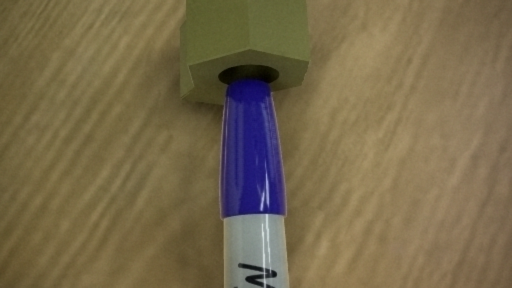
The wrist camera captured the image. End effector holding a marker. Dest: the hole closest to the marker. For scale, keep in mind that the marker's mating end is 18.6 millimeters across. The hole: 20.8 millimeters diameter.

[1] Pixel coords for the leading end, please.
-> [248, 88]

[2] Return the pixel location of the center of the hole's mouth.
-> [248, 76]

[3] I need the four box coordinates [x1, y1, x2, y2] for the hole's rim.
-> [218, 64, 279, 87]

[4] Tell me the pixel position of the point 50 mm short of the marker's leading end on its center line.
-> [254, 236]

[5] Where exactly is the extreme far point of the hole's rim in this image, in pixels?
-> [249, 86]

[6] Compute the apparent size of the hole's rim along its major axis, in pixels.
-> 61 px

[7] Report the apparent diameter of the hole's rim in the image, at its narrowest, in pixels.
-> 22 px

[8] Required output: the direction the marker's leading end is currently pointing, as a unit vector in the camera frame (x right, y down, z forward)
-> [-0.04, -0.96, 0.28]

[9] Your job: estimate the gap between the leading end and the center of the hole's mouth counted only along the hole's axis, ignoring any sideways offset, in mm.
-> 2.8 mm

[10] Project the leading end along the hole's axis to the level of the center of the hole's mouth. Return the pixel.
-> [247, 80]

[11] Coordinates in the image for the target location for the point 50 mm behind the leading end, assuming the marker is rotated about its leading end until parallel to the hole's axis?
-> [255, 236]

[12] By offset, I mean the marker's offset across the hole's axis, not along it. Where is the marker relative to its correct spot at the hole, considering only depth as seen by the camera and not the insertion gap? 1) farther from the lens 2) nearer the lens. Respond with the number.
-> 1

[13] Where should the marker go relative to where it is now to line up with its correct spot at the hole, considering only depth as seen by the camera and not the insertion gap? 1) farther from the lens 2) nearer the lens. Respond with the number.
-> 2

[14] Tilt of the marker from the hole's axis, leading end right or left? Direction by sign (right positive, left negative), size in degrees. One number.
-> 0

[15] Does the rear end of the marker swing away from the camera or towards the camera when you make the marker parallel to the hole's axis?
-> away

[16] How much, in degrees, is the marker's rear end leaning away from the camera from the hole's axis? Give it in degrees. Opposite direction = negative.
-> -3
